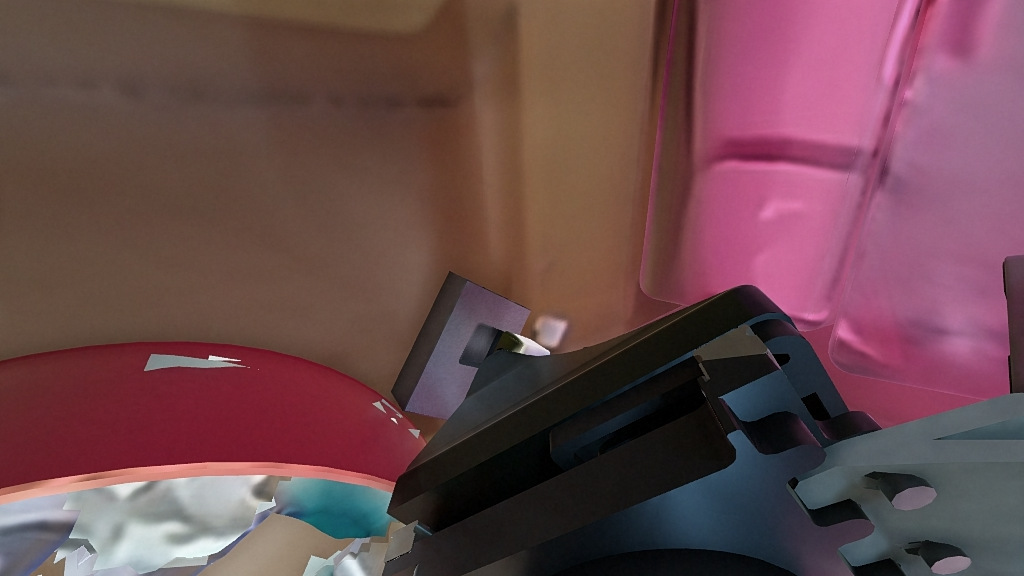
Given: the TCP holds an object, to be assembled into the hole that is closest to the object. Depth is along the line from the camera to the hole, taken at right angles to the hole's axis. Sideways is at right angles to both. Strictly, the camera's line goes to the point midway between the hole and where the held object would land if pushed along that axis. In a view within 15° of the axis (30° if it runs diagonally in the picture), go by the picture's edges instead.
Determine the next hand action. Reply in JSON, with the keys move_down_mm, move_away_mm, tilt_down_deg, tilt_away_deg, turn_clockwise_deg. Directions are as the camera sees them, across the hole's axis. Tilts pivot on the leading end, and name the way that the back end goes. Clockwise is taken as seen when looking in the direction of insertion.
{"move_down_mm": 3.9, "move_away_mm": -0.5, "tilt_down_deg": 0, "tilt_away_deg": -4, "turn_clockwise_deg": 0}
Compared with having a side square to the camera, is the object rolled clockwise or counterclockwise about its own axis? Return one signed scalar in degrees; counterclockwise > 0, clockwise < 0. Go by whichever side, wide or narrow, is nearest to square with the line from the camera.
13
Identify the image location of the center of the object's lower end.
[508, 356]
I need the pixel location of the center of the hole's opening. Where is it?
[483, 347]
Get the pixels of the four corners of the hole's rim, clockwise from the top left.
[478, 320], [508, 333], [488, 372], [457, 362]
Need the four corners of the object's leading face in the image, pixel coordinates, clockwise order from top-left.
[504, 329], [532, 340], [512, 381], [482, 373]
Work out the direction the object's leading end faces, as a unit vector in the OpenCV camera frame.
[-0.57, -0.27, 0.78]
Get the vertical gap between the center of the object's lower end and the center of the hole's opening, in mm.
20 mm
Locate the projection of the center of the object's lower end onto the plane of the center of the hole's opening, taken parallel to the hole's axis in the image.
[488, 341]
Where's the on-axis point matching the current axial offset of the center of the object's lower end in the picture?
[503, 362]
